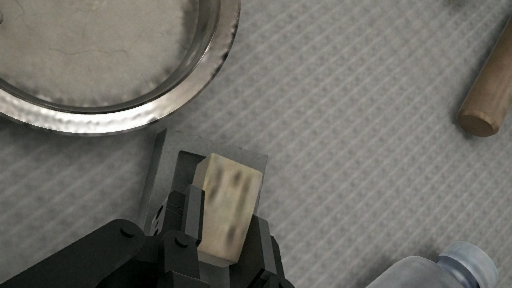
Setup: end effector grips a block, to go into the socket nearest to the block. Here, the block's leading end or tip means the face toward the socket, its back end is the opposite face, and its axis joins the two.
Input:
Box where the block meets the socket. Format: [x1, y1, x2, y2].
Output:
[100, 78, 310, 288]
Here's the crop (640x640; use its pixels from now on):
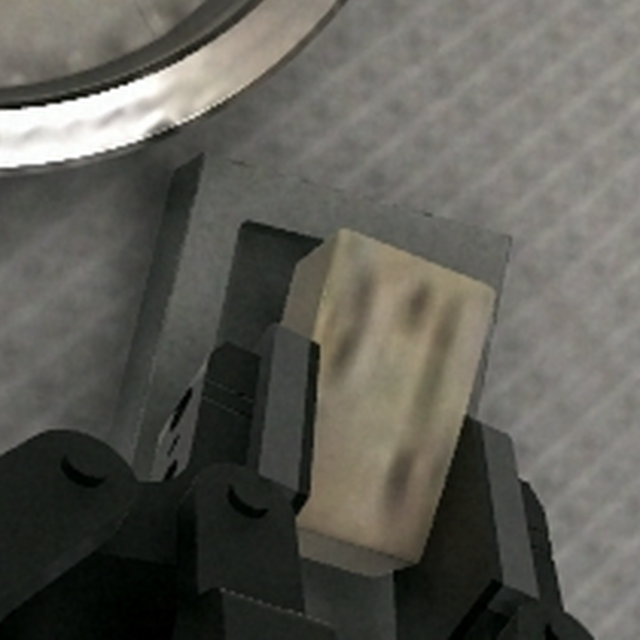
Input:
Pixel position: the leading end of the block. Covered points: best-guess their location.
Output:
[339, 418]
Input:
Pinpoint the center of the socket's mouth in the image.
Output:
[292, 374]
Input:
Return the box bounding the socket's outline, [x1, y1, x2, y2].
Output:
[176, 218, 400, 529]
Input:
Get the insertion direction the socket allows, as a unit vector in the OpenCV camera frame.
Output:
[-0.38, 0.10, 0.92]
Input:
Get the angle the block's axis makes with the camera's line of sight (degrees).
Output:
24
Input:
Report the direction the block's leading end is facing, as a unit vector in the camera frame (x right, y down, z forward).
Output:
[-0.45, 0.31, 0.84]
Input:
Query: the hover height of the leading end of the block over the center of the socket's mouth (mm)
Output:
12.5
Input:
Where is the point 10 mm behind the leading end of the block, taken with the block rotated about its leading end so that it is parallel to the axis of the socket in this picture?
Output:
[360, 420]
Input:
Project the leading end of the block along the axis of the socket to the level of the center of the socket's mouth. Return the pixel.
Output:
[315, 415]
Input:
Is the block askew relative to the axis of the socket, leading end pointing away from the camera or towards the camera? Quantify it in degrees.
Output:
4° towards
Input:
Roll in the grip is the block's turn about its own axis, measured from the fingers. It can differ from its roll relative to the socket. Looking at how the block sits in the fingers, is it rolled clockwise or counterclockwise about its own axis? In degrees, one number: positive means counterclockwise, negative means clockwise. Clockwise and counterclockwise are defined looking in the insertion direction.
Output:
6
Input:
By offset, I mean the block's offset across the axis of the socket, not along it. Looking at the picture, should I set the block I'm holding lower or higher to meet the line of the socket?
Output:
higher
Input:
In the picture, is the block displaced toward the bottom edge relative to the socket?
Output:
Yes
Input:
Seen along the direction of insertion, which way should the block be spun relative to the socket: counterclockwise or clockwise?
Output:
It should be spun counterclockwise.
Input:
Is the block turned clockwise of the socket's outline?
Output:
Yes.
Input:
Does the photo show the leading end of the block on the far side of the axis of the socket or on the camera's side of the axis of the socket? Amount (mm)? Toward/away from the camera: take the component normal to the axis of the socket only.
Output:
4.2 mm to the far side
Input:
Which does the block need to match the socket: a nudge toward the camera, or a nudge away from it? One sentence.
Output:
It needs a nudge toward the camera.
